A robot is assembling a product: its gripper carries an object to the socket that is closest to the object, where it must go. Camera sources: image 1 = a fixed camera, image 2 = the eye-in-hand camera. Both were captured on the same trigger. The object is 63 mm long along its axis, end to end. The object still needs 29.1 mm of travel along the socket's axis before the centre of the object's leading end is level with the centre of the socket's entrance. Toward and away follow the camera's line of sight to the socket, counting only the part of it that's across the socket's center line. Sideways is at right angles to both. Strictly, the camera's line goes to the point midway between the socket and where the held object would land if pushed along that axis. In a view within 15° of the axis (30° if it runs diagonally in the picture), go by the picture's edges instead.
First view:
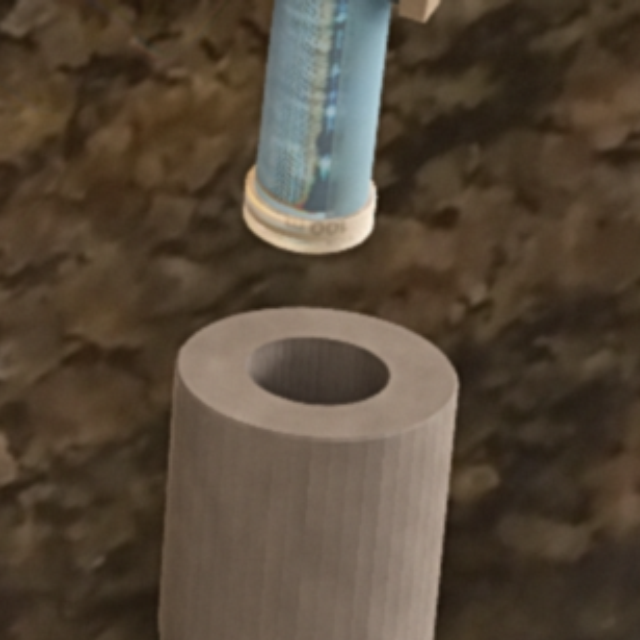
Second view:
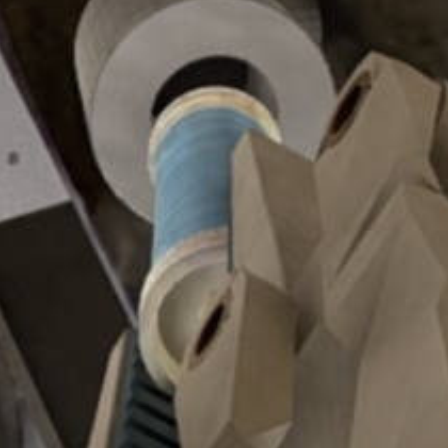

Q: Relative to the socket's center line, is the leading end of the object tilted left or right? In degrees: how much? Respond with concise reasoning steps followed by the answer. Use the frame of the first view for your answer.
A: Leading end at [307, 218]
30 mm back along its center line: [325, 53]
If it were straight, that would be at [321, 40]
The difference has a component of 5.4 px right
At about 6.59 px/mm, that's 5.4 / 6.59 = 0.8 mm
Its back end leans asin(0.8 / 30) = 2° that way, so its leading end points left
Final answer: 2° left

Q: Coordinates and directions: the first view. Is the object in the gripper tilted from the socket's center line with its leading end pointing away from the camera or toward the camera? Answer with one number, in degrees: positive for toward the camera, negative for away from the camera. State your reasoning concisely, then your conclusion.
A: Leading end at [307, 218]
30 mm back along its center line: [325, 53]
If it were straight, that would be at [321, 40]
The difference has a component of 10.4 px toward the camera
At about 2.66 px/mm, that's 10.4 / 2.66 = 3.9 mm
Its back end leans asin(3.9 / 30) = 7° that way, so its leading end points away from the camera
Final answer: -7

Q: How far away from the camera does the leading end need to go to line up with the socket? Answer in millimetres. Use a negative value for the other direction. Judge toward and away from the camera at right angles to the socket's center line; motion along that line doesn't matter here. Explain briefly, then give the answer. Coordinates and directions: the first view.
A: The first view: leading end at [307, 218], socket at [316, 370]
The second view: leading end at [214, 147], socket at [215, 117]
Let g be the gap along the axis, d the offset away from the first view's camera, and s the offset to the right in the first view
s ≈ -3.5 mm
In the first view it looks 23.3 mm out along the axis: 0.89 g + 0.46 d = 23.3
In the second view it looks -2.3 mm across the axis (right is positive): 0.79 d - 0.61 s = -2.3
Solving: g = 29.1 mm, d = -5.6 mm
Final answer: 5.6

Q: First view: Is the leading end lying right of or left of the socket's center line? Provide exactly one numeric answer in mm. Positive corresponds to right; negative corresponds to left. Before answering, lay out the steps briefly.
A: Leading end at [307, 218], socket at [316, 370]
Gap along the axis ≈ 29.1 mm
Pushed straight in, it lands at [293, 385]
Its miss has a component of 21.8 px left
Scale that way ≈ 6.3 px/mm
Offset = 21.8 / 6.3 = 3.5 mm
Final answer: -3.5
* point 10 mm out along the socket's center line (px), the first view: [321, 314]
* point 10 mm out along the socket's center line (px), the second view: [224, 134]
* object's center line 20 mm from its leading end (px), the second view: [218, 194]
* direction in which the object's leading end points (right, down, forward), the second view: [-0.02, -0.18, 0.98]
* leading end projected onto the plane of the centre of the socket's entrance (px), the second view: [188, 94]
